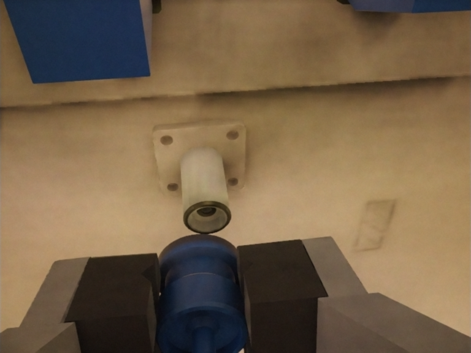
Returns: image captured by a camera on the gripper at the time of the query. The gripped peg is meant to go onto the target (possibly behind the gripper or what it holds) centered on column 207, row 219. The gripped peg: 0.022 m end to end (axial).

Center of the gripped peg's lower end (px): x=199, y=265
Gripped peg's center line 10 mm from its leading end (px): x=201, y=311
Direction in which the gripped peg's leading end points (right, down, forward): [-0.10, -0.51, 0.85]
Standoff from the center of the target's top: 6.7 mm
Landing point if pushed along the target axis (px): x=196, y=235
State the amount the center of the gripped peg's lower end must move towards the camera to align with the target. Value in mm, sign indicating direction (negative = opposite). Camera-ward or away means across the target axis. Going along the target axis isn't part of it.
3.8
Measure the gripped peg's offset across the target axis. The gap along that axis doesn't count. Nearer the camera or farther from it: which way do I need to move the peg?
Nearer the camera.
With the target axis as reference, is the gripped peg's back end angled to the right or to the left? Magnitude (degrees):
Left, 0.9°
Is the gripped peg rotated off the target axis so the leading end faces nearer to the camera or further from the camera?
Further
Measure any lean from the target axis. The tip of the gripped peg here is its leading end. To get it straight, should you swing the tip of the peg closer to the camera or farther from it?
closer
